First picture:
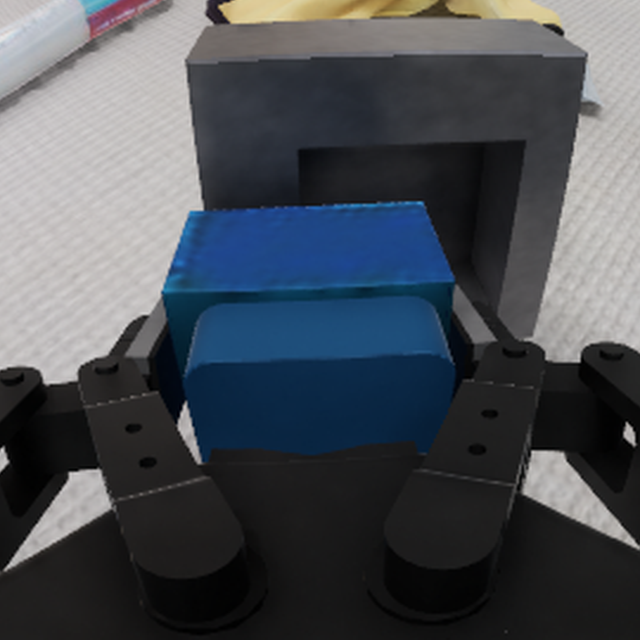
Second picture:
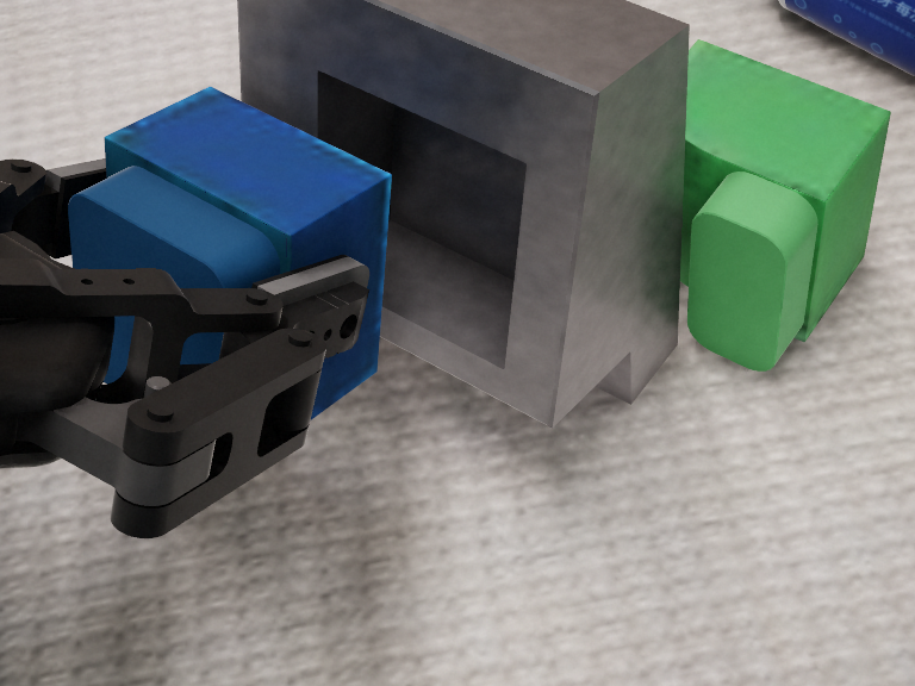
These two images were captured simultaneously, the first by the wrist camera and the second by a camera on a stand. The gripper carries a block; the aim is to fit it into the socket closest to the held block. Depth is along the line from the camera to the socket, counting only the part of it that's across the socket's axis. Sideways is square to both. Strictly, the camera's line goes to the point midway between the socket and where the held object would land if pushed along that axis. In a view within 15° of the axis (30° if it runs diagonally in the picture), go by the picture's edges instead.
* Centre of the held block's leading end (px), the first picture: (310, 303)
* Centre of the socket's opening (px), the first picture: (410, 244)
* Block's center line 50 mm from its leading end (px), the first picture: (314, 434)
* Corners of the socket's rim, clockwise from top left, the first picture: (297, 148), (526, 140), (496, 318), (306, 333)
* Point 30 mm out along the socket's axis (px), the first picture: (431, 308)
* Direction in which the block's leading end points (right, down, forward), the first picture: [-0.04, -0.42, 0.91]
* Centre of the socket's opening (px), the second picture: (412, 223)
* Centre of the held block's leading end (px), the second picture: (295, 230)
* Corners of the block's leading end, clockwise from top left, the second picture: (210, 85), (392, 174), (377, 372), (212, 279)
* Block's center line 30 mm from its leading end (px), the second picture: (217, 277)
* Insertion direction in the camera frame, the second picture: [0.59, -0.50, 0.64]
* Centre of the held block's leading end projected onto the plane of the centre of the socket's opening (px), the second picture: (322, 212)
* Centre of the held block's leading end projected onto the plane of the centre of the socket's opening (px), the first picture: (308, 280)
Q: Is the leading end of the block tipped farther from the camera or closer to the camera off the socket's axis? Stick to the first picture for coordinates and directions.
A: Farther
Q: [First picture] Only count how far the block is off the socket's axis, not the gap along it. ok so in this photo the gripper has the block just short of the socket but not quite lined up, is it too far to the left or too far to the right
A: too far to the left
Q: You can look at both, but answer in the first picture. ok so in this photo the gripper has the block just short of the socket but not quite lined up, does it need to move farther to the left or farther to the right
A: farther to the right
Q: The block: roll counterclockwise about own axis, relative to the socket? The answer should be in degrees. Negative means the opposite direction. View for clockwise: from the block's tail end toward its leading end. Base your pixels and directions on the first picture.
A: 0
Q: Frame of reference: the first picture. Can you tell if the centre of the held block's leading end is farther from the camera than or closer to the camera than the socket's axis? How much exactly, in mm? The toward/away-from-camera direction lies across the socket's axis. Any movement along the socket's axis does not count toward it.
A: Farther, 5.9 mm
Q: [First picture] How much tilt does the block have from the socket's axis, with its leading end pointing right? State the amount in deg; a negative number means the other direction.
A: 1
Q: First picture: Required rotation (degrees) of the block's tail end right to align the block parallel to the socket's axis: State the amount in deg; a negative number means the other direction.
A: 1
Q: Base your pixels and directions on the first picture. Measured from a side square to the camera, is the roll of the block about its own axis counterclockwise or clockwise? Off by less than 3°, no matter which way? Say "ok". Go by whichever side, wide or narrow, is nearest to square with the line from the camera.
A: ok
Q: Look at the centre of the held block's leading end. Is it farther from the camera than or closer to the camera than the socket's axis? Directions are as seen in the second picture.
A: Farther
